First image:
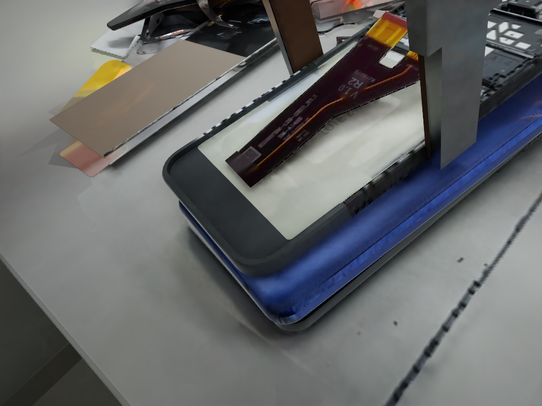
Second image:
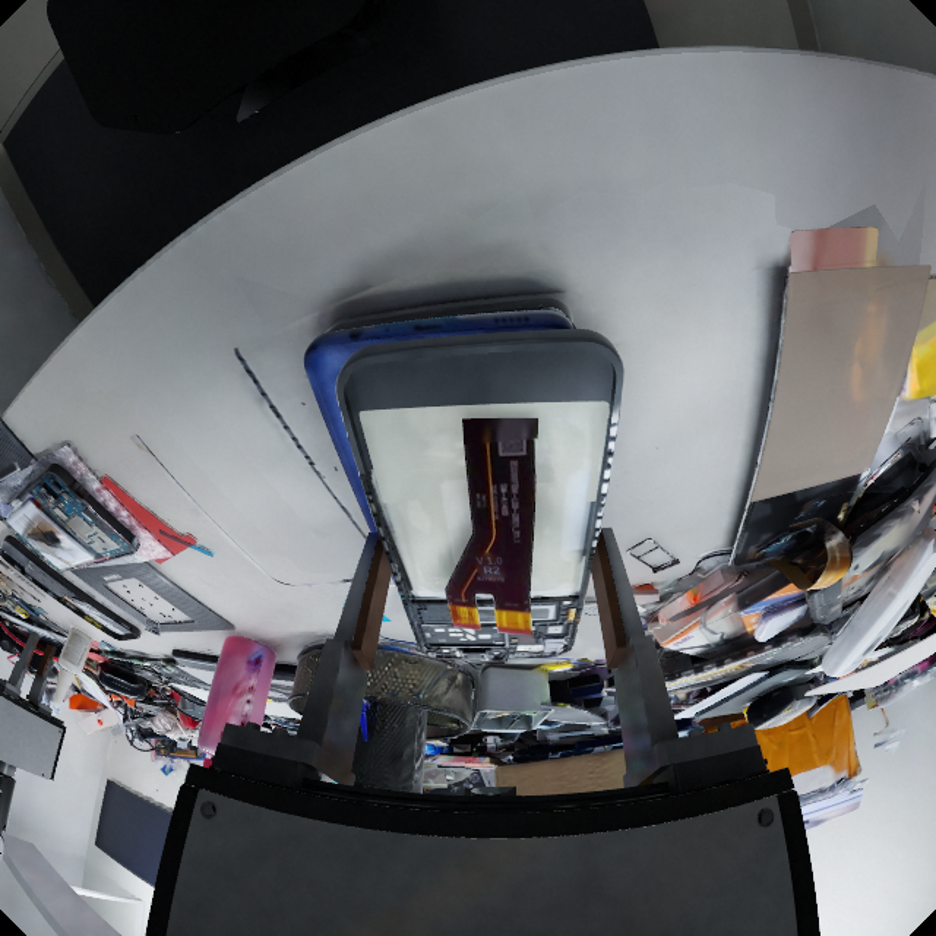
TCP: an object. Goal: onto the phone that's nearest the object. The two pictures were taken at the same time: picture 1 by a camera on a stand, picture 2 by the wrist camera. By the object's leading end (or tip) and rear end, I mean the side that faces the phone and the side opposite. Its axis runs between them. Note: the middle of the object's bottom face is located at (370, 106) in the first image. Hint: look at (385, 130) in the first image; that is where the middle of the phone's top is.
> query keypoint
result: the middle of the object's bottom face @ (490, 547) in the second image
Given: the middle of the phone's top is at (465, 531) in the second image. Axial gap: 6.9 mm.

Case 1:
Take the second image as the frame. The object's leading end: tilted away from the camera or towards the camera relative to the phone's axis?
Away
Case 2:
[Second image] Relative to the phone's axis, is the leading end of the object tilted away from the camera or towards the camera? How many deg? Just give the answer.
Away, 4 degrees
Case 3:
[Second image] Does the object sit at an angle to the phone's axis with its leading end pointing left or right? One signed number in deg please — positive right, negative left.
1
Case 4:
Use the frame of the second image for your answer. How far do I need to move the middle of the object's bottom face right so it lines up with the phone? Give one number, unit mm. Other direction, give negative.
-9.2
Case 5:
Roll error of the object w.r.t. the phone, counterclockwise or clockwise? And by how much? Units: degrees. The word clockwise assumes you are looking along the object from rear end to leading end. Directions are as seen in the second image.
Clockwise, 2 degrees
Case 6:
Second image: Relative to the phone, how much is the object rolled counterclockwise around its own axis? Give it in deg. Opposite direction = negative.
-2
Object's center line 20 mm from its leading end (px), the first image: (363, 63)
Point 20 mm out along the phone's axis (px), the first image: (383, 86)
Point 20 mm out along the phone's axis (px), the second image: (463, 577)
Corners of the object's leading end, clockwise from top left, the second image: (331, 343), (623, 329), (570, 645), (423, 647)
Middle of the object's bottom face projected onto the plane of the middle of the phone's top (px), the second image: (489, 531)
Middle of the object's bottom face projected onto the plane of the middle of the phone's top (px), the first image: (371, 120)
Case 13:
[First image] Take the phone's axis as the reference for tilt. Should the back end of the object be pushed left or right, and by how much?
Right, 3°
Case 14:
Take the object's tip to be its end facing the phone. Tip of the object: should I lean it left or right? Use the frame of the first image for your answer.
Left.
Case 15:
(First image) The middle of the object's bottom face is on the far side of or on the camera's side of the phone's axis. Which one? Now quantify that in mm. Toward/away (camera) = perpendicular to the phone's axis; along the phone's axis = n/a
Far side, 7.5 mm
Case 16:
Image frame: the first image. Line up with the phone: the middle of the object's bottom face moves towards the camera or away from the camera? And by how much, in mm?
Towards, 7.5 mm
